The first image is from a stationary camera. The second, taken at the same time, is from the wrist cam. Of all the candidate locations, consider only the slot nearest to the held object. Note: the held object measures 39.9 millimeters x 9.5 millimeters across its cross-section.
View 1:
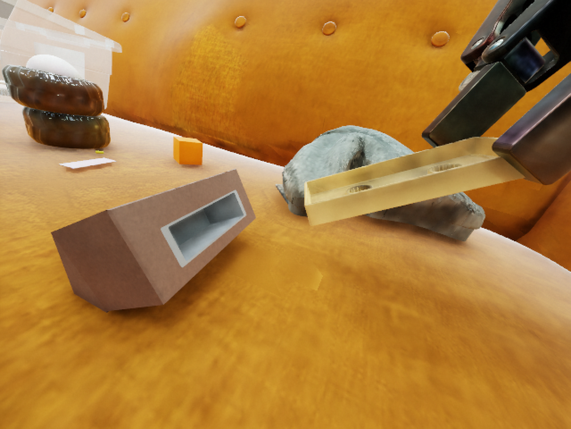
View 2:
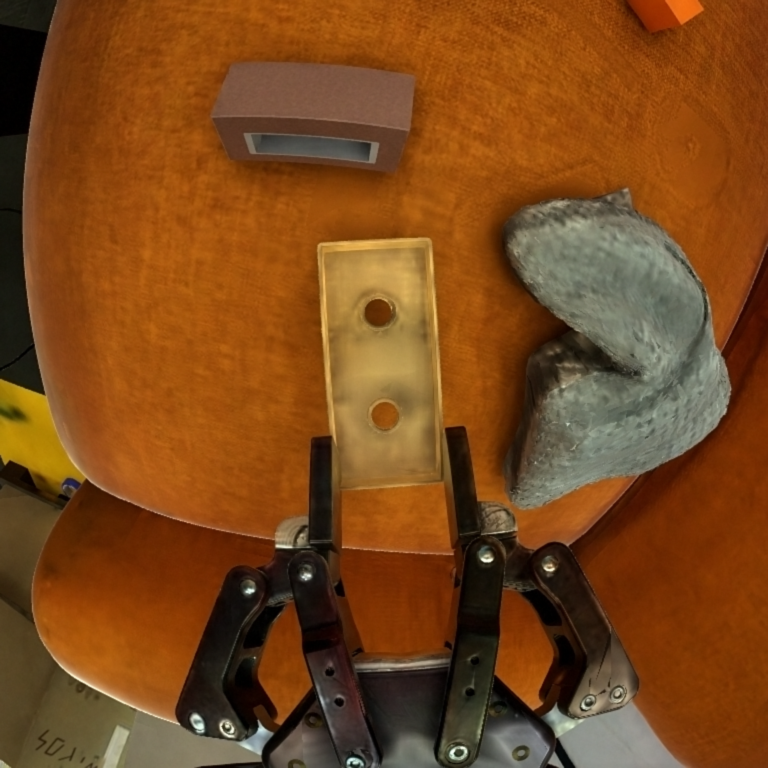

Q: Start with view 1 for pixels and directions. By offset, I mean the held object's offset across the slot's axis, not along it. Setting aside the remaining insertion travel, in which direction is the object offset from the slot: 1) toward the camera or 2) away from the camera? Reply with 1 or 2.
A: 2
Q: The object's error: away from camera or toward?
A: Away from the camera.
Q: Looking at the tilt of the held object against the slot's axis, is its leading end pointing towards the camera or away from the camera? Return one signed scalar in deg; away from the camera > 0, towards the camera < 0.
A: -10
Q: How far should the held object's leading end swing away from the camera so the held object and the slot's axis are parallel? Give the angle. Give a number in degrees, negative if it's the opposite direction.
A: 10
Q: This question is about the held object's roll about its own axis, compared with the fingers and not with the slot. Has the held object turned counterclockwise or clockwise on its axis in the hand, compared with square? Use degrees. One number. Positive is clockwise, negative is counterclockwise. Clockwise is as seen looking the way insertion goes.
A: 3
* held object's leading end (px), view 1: (306, 200)
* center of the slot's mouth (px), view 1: (215, 219)
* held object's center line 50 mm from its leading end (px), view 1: (415, 173)
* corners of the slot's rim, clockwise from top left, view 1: (167, 227), (234, 192), (244, 215), (186, 261)
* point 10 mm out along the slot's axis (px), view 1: (234, 214)
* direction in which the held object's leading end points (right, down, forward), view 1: [-0.96, 0.23, 0.18]
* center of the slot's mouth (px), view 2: (310, 146)
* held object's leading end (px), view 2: (374, 242)
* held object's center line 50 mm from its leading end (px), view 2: (382, 382)
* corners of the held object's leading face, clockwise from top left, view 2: (317, 242), (431, 237), (427, 244), (320, 250)
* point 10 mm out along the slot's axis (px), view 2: (306, 168)
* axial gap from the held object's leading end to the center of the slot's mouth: 32.6 mm
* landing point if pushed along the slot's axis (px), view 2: (383, 167)
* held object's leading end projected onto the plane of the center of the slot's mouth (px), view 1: (250, 216)
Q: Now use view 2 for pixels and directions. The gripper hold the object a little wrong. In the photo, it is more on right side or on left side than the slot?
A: Right side
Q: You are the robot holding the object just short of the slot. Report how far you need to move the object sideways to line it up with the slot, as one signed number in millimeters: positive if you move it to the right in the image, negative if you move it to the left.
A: -28.0 mm
